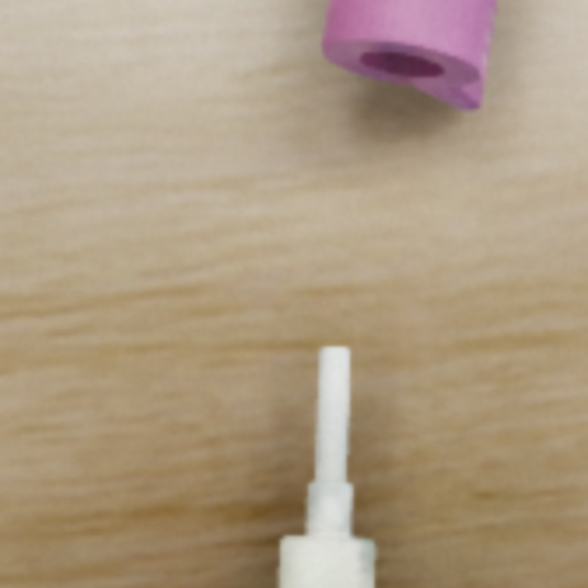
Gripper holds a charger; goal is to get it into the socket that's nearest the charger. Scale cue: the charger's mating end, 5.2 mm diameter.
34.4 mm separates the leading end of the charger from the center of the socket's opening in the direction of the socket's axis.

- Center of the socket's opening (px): (401,64)
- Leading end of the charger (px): (335,351)
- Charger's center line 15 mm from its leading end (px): (330,471)
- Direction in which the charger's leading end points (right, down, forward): [0.03, -0.98, 0.20]
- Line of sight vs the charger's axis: 72 degrees
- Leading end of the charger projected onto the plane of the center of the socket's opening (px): (378,65)
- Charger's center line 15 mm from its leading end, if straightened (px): (316,473)

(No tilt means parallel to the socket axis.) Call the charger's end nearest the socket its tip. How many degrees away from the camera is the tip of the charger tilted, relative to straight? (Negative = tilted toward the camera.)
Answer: 15°

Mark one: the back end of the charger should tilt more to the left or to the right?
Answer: left

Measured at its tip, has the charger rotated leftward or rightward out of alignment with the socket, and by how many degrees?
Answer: Leftward, 6°

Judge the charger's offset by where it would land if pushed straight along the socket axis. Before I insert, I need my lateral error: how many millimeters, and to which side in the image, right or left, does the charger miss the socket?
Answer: 3 mm, left

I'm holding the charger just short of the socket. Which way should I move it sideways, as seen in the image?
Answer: Right.
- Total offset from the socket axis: 3 mm
